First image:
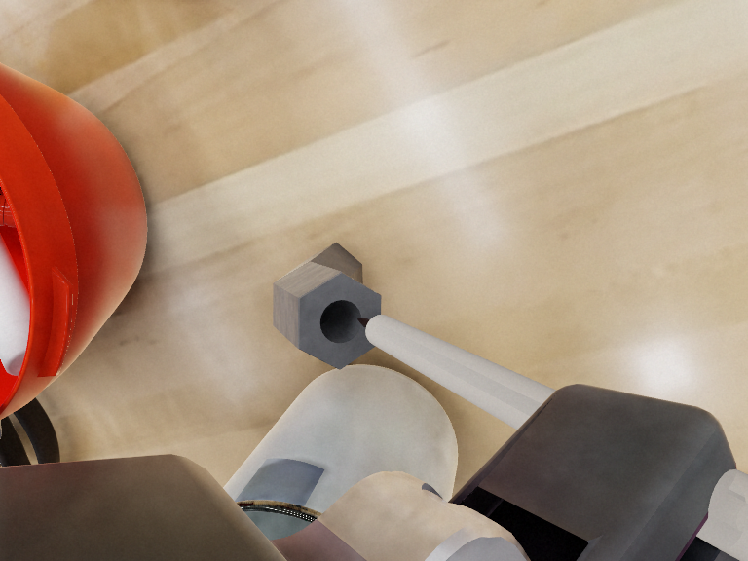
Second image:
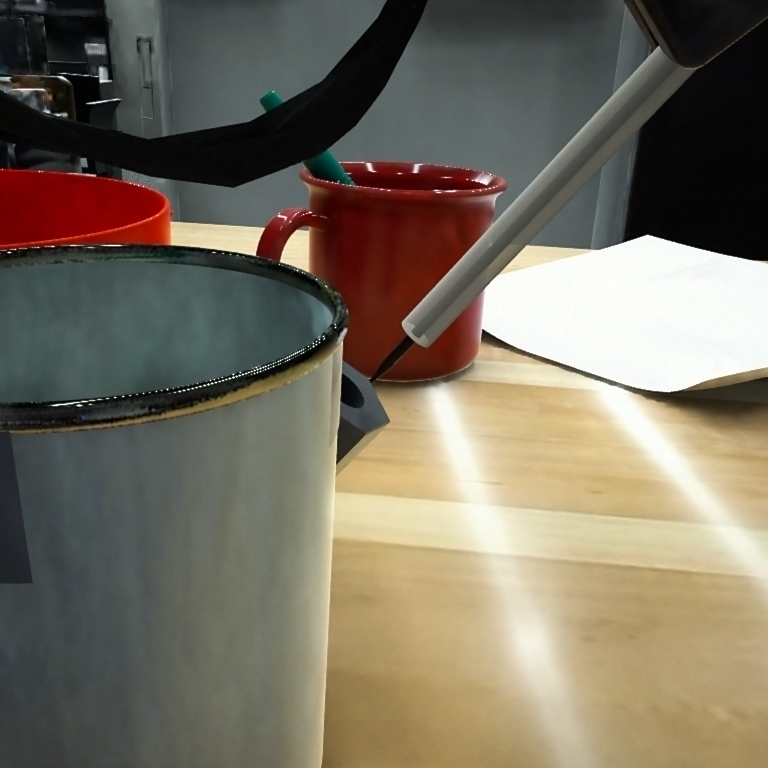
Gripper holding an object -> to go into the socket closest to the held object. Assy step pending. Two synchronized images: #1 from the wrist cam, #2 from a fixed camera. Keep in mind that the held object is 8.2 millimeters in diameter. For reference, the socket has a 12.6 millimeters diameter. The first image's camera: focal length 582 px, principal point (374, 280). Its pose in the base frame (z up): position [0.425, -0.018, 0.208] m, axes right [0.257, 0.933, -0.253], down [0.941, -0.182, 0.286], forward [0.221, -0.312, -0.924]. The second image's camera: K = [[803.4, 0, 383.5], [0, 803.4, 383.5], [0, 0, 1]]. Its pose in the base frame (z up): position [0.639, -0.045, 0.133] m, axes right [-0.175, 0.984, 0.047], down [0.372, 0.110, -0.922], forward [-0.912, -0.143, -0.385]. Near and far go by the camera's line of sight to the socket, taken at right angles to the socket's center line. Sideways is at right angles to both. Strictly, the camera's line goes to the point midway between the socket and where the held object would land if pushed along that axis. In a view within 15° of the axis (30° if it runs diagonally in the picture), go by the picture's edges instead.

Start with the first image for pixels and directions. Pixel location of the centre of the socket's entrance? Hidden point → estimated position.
(341, 321)
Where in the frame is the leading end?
(358, 319)
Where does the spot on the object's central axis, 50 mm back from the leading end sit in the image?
(444, 363)
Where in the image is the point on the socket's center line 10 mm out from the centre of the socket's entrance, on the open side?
(352, 328)
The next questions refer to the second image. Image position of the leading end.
(370, 381)
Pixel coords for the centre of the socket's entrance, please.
(343, 388)
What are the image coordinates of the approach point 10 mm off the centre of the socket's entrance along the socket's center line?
(370, 358)
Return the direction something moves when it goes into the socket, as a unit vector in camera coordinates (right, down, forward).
[-0.63, 0.67, 0.39]
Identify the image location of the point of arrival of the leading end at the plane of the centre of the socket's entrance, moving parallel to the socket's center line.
(355, 397)
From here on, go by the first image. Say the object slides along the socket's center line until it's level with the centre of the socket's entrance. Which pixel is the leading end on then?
(352, 315)
